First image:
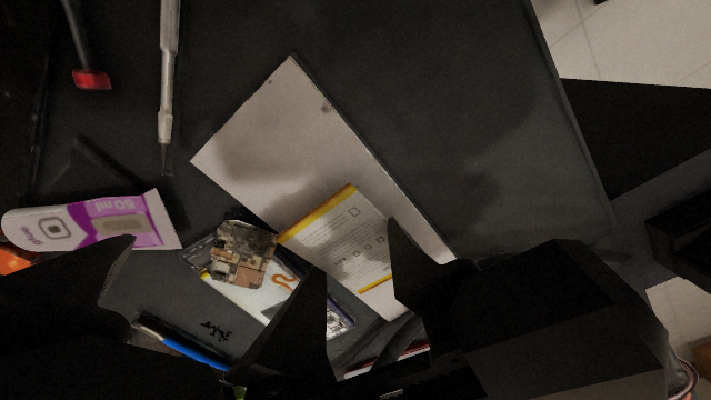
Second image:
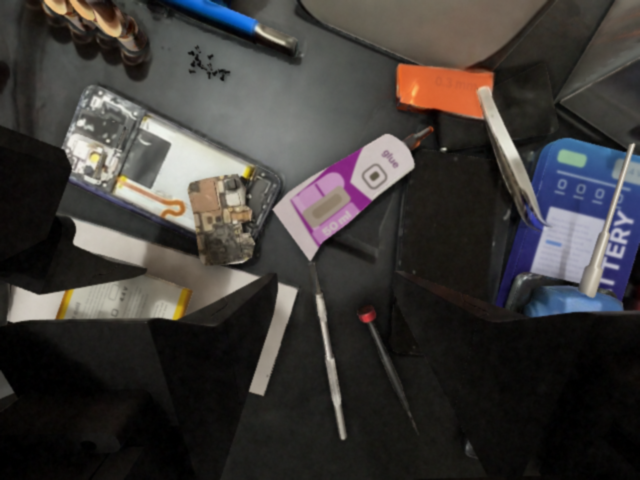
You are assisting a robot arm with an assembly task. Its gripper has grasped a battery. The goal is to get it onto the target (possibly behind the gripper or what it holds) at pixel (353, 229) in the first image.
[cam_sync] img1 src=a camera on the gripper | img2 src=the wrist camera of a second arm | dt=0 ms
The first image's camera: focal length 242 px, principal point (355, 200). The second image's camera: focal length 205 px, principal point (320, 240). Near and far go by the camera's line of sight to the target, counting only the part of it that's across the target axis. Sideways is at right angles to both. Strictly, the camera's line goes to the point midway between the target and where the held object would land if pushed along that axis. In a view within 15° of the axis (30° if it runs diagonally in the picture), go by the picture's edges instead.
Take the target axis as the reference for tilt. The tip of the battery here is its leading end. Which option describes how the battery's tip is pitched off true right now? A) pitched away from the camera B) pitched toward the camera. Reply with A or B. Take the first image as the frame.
B

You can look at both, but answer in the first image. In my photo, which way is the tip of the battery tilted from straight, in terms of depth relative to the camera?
Toward the camera
